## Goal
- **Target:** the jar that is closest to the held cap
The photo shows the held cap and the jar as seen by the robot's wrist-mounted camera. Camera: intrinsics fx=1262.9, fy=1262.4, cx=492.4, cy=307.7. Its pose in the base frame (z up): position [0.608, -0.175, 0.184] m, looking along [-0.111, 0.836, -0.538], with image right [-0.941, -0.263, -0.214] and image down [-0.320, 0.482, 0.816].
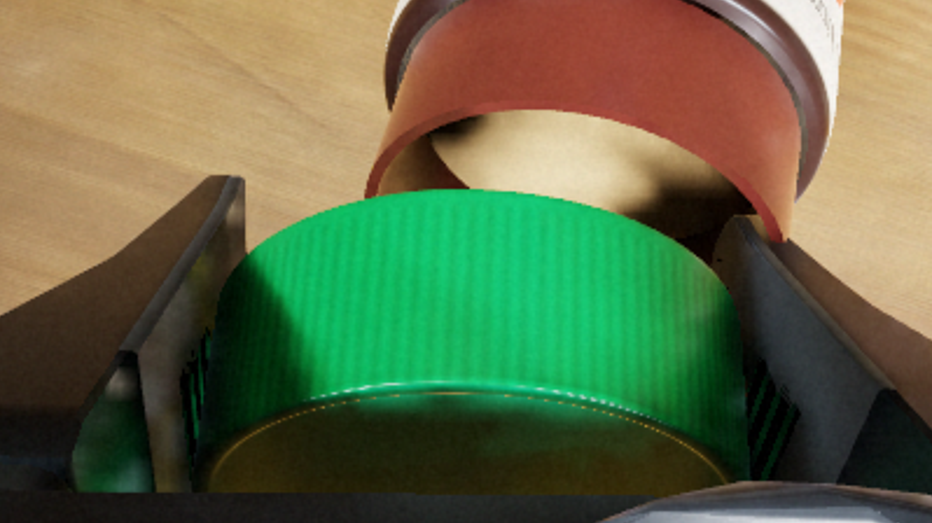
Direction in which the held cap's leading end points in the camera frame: [0.03, -0.84, 0.54]

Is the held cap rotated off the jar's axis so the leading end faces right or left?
Left

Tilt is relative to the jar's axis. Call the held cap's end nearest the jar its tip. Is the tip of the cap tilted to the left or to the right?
The tip is tilted to the left.
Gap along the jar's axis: 19 mm
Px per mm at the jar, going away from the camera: 4.2

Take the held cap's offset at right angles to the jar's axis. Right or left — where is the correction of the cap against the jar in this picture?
Right

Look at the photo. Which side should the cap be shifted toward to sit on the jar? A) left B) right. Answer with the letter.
B

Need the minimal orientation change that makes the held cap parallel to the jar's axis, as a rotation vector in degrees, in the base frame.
[-2, 11, 0]
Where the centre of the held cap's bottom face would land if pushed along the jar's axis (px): [507, 234]
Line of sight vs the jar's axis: 54.1 deg

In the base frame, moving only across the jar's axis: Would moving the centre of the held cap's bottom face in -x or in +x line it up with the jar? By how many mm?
-x, 9 mm
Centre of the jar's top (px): [569, 249]
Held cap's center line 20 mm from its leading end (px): [472, 487]

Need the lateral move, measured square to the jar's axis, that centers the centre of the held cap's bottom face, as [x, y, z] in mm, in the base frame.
[-8.7, -1.5, 0.0]
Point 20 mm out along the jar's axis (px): [541, 371]
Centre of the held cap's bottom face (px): [477, 347]

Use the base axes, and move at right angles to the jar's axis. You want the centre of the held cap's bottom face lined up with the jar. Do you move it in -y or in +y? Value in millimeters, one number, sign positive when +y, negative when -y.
-1
